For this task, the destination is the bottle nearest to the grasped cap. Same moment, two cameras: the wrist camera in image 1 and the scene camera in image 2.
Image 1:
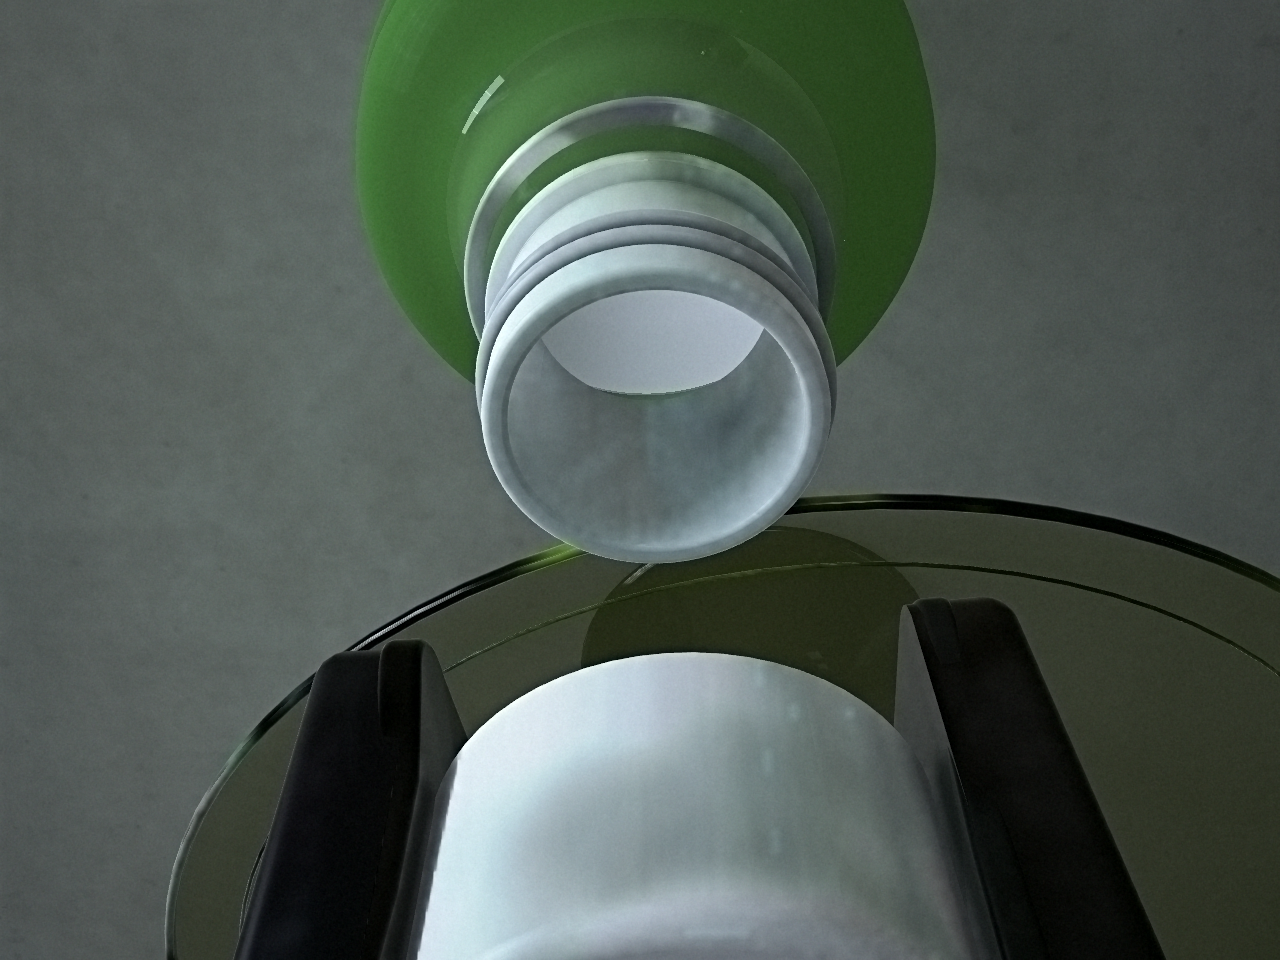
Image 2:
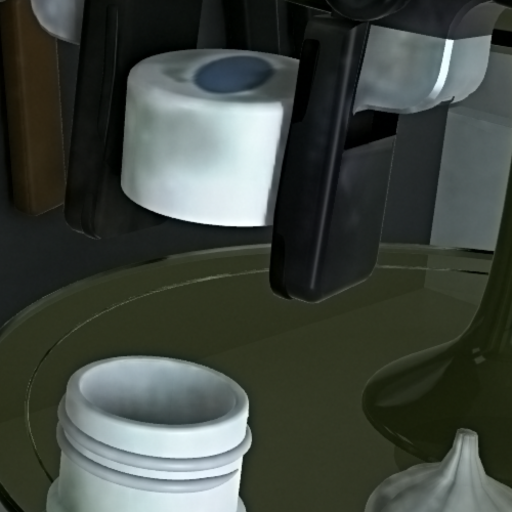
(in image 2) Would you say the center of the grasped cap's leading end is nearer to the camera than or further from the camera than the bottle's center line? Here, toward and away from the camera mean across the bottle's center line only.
further
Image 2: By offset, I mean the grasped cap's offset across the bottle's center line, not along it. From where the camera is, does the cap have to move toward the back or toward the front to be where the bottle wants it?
front
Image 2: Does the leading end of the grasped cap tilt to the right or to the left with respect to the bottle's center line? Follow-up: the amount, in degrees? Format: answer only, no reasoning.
2 degrees right
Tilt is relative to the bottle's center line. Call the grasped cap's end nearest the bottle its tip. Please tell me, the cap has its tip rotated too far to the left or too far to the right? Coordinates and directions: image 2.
Too far to the right.
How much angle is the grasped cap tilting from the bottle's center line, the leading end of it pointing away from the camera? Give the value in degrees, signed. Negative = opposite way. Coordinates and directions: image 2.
4
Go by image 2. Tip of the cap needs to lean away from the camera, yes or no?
No
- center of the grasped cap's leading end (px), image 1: (683, 847)
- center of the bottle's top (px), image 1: (656, 430)
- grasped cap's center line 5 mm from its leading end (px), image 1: (686, 918)
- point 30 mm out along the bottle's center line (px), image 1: (675, 738)
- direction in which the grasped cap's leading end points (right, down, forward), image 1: [-0.01, -0.51, 0.86]
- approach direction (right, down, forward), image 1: [-0.02, -0.56, 0.83]
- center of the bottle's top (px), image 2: (158, 389)
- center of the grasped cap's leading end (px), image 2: (226, 189)
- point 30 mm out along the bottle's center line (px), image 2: (177, 185)
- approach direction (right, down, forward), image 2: [-0.08, 0.96, 0.27]
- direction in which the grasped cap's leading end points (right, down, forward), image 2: [-0.04, 0.94, 0.33]
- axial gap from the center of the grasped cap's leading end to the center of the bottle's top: 27.2 mm
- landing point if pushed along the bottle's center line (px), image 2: (208, 366)
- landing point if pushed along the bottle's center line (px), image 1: (665, 563)
